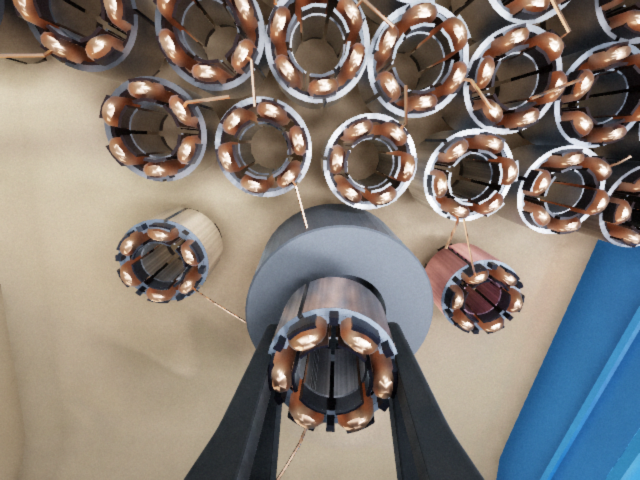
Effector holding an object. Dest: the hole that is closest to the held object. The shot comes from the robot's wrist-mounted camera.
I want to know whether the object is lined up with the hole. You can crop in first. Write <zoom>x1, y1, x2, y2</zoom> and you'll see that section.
<zoom>200, 210, 460, 470</zoom>
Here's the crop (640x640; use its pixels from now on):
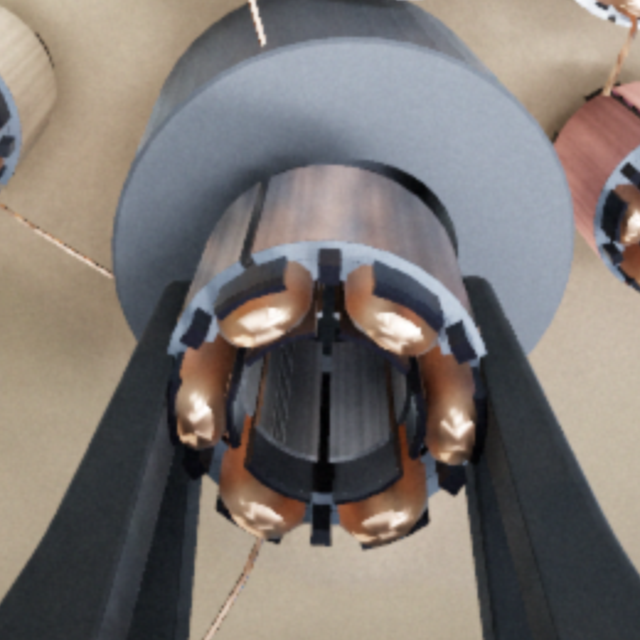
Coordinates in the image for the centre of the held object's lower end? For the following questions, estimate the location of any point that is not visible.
(329, 269)
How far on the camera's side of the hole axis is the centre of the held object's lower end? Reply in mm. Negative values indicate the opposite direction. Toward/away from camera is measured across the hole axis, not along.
7.0
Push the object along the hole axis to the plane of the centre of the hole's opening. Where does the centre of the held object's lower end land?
(323, 229)
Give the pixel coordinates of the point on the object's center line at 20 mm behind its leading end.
(327, 348)
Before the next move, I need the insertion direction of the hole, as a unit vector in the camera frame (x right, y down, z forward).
[-0.04, -0.31, 0.95]
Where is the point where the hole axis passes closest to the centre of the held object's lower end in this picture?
(354, 305)
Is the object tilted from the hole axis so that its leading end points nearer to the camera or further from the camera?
Further
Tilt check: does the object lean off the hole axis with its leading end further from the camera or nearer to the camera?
Further
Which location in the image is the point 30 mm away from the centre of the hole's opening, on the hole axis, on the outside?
(370, 388)
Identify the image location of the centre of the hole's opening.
(345, 262)
